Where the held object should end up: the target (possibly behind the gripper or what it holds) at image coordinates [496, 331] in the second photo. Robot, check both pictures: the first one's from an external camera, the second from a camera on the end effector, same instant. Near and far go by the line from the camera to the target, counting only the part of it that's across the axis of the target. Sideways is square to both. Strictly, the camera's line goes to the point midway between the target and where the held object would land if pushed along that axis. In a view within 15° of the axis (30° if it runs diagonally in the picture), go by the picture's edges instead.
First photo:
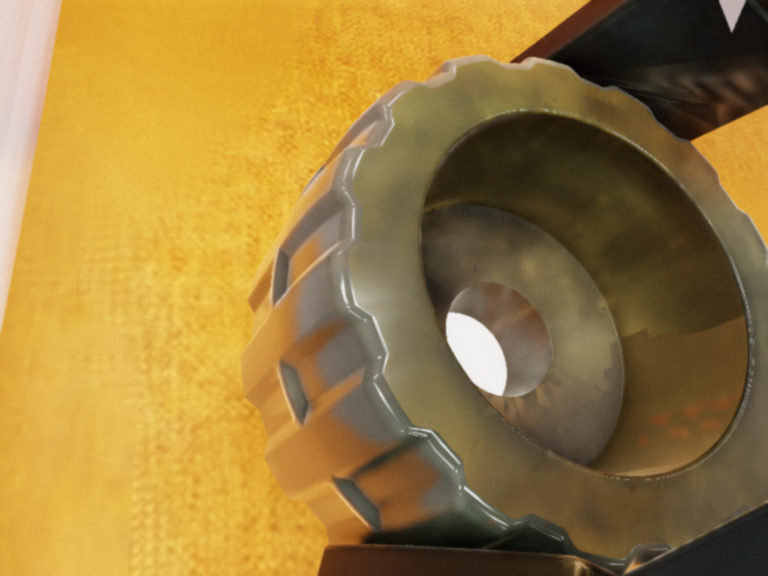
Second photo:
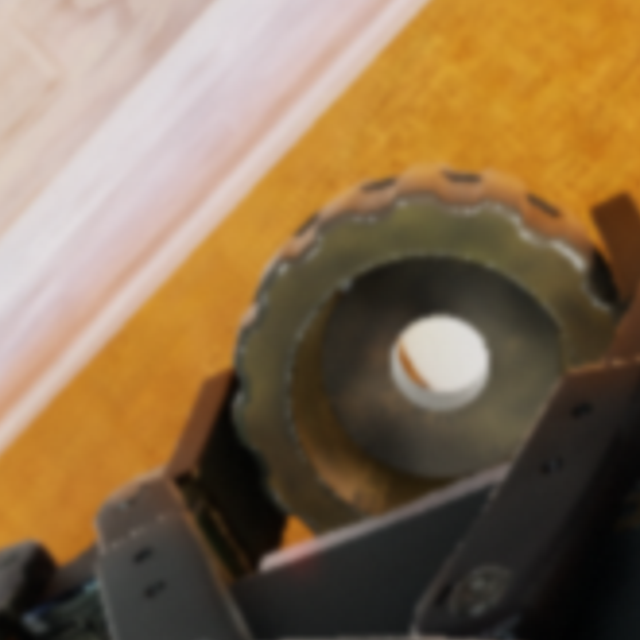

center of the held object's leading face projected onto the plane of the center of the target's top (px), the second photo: [445, 342]
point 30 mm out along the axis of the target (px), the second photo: [493, 370]
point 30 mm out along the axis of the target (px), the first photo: [588, 234]
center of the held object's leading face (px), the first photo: [456, 365]
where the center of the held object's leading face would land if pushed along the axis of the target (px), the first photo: [446, 372]
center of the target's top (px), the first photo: [470, 326]
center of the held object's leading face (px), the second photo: [444, 346]

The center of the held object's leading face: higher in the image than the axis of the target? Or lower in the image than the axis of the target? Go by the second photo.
lower

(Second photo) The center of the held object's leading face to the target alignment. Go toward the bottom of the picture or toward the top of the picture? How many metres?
up, 0.002 m

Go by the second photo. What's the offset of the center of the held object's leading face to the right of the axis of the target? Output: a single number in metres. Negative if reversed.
-0.009

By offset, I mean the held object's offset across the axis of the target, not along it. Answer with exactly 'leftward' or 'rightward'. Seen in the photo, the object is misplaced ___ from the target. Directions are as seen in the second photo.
leftward
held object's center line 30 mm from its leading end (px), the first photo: [589, 282]

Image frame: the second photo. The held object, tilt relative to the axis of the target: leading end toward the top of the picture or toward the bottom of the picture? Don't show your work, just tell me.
up

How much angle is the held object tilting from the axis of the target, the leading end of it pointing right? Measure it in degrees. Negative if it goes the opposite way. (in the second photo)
-1
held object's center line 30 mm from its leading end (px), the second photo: [433, 395]

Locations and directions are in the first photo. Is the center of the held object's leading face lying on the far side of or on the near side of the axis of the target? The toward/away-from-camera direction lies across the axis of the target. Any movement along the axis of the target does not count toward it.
near side

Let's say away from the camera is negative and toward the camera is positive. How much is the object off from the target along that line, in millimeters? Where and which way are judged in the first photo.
+8 mm
